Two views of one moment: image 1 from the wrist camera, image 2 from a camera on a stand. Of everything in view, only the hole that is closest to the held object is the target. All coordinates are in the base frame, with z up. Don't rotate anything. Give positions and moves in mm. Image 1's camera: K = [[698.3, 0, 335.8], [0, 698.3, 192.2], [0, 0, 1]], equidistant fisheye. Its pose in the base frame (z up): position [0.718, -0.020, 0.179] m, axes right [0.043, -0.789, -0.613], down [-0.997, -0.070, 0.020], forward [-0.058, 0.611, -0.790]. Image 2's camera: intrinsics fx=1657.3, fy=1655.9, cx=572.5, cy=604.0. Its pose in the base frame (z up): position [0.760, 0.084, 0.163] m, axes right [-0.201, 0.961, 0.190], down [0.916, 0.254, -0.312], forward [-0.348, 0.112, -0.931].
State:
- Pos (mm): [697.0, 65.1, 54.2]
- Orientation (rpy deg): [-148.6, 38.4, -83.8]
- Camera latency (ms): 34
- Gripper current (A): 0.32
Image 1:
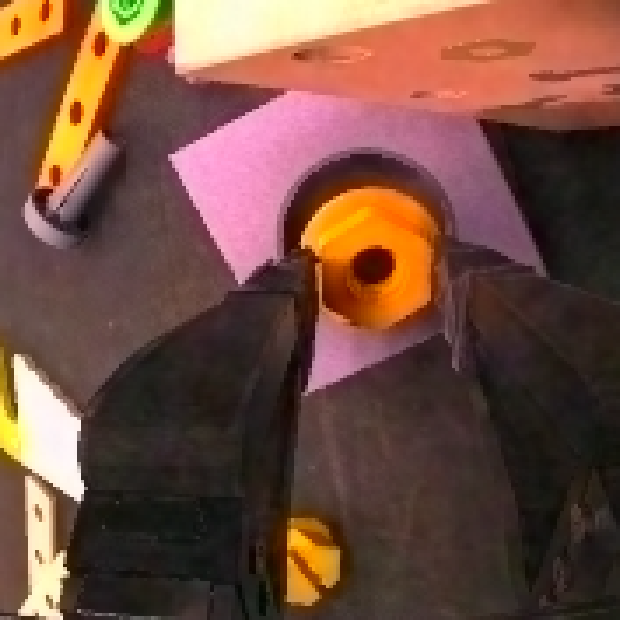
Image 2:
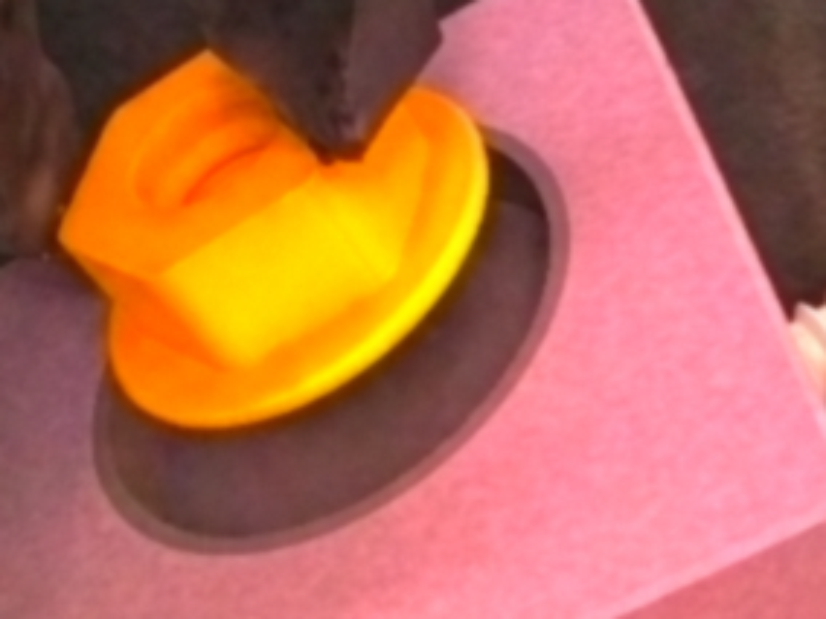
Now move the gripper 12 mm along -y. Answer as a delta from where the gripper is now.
[0.0, -12.0, 0.0]
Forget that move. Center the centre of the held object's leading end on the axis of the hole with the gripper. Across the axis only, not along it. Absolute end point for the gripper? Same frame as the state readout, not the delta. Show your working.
Now at [697.0, 65.1, 54.2]
Move by [3.9, 0.8, 1.2]
x: 697.0 + 3.9 = 700.9
y: 65.1 + 0.8 = 65.9
z: 54.2 + 1.2 = 55.4
=> [700.9, 65.9, 55.4]
